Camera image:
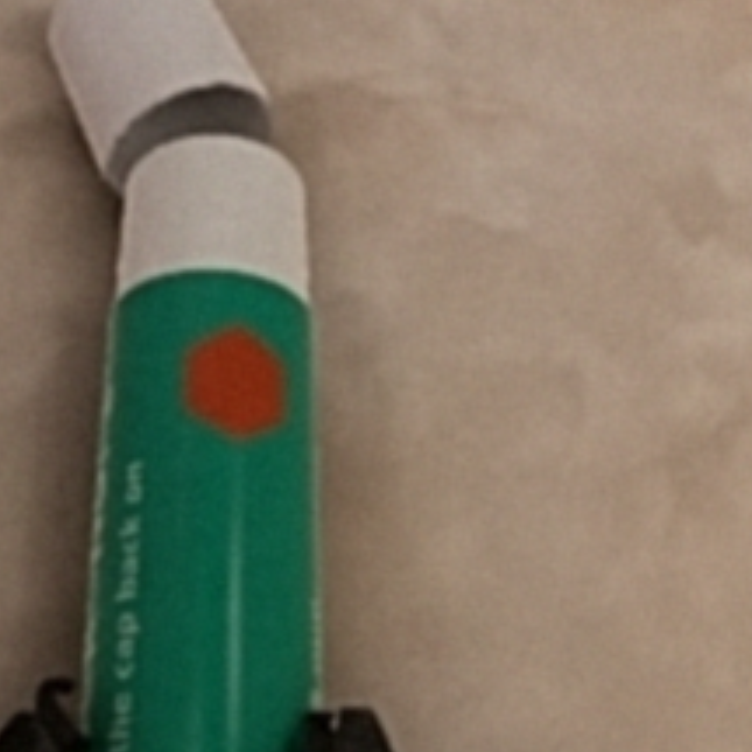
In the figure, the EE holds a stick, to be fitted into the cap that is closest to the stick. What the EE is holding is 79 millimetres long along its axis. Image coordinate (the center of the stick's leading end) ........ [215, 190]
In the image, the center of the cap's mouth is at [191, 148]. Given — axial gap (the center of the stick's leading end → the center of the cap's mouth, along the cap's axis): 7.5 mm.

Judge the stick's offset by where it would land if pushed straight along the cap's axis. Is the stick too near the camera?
Yes
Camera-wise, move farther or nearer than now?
Farther
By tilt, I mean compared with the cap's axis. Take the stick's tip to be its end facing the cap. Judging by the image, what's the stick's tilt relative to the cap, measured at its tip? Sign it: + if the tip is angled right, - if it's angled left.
22°
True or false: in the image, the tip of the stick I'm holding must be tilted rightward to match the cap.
False
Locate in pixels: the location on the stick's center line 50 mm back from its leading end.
[202, 677]
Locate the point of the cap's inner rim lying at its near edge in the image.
[166, 98]
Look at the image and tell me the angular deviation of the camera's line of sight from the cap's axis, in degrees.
52 degrees
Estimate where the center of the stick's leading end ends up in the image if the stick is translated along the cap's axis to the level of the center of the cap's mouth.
[189, 138]
